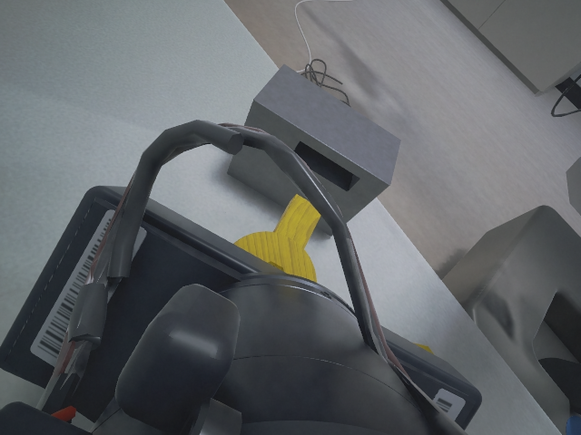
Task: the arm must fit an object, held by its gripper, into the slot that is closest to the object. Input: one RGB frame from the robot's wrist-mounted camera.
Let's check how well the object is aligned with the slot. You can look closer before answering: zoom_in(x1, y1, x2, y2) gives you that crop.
zoom_in(230, 110, 400, 280)
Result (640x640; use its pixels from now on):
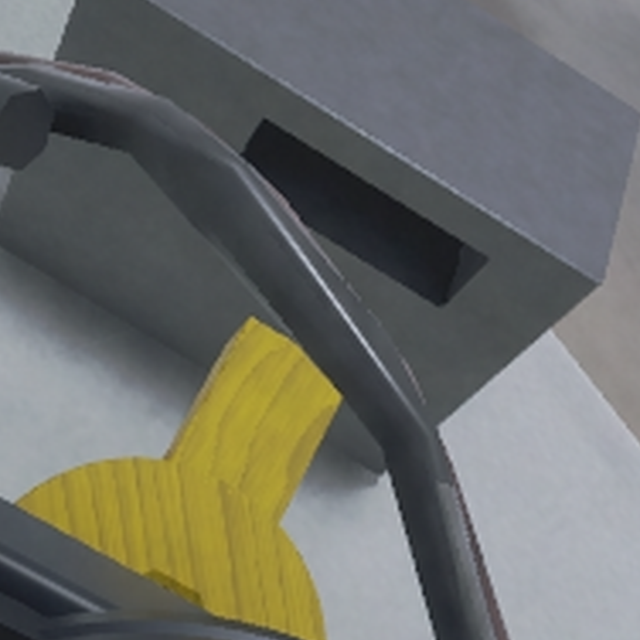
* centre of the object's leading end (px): (287, 360)

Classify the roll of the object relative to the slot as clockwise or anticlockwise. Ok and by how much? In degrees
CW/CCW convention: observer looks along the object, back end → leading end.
0 degrees

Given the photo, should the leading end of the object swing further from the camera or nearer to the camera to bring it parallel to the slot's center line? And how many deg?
16 degrees further

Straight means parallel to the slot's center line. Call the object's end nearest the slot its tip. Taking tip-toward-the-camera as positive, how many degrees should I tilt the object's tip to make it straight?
-16 degrees
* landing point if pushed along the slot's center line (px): (349, 225)
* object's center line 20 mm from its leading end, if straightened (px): (243, 456)
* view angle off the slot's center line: 42 degrees

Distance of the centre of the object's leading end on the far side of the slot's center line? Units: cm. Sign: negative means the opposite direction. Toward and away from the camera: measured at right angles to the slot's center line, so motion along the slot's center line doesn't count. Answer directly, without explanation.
0.23

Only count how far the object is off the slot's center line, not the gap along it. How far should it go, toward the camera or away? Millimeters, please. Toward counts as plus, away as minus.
+2.3 mm

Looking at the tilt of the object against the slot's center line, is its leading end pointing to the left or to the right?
right

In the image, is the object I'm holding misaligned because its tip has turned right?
Yes
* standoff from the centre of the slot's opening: 3.35 cm
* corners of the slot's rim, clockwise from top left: (262, 116), (490, 258), (441, 309), (226, 176)
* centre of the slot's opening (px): (356, 217)
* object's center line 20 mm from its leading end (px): (230, 469)
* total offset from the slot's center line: 0.23 cm
